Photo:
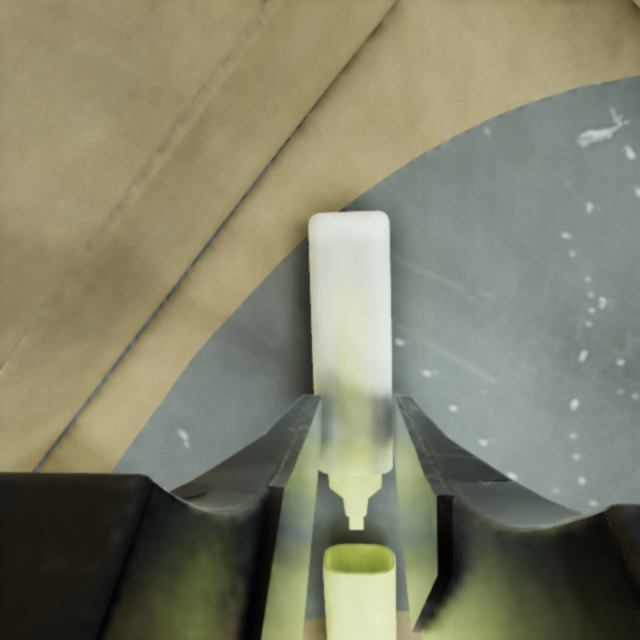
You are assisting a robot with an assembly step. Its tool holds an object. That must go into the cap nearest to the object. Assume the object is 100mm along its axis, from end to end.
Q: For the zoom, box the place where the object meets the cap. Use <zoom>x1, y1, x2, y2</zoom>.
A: <zoom>250, 410, 450, 610</zoom>
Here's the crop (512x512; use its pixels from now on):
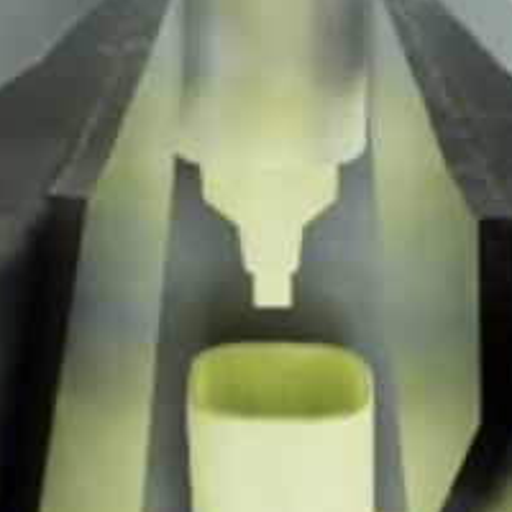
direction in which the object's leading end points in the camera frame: [0.04, 0.98, 0.20]
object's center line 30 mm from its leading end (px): (266, 82)
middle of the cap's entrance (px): (279, 380)
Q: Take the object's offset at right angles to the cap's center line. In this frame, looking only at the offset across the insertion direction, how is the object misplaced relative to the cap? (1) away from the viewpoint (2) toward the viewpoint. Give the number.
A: 2
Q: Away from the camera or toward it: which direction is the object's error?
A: Toward the camera.
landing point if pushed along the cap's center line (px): (275, 388)
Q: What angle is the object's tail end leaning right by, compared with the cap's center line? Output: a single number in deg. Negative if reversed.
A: 1
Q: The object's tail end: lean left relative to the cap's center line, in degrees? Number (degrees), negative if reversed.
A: -1
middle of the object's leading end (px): (272, 304)
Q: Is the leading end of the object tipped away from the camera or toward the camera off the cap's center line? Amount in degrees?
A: away, 1°
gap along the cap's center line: 11.8 mm
